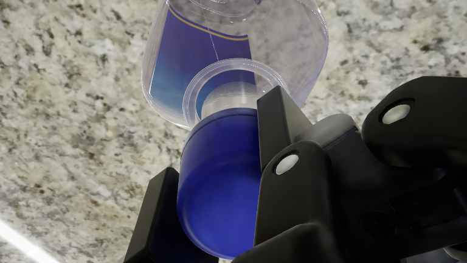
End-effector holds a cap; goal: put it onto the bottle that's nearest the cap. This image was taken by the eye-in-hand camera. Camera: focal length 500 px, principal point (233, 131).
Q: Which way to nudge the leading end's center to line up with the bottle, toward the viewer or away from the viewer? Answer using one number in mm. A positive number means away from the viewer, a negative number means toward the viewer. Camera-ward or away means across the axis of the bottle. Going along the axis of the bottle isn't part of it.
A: 0
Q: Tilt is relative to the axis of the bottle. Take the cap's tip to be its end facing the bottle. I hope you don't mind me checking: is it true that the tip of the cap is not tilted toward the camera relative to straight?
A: Yes
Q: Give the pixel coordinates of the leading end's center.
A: (239, 160)
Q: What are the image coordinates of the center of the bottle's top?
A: (239, 143)
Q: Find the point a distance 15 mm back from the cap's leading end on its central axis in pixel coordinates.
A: (242, 193)
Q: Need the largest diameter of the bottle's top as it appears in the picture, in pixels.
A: 92 px
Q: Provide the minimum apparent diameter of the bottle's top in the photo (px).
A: 77 px
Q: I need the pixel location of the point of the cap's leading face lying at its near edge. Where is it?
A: (235, 106)
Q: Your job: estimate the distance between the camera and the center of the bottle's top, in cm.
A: 13.7 cm
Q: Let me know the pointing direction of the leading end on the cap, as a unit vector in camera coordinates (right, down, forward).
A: [-0.03, -0.47, 0.88]
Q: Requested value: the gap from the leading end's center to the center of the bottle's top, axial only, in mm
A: 7 mm
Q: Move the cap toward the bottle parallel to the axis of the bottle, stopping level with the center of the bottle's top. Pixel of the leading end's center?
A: (238, 144)
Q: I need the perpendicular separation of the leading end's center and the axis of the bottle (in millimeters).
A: 0 mm
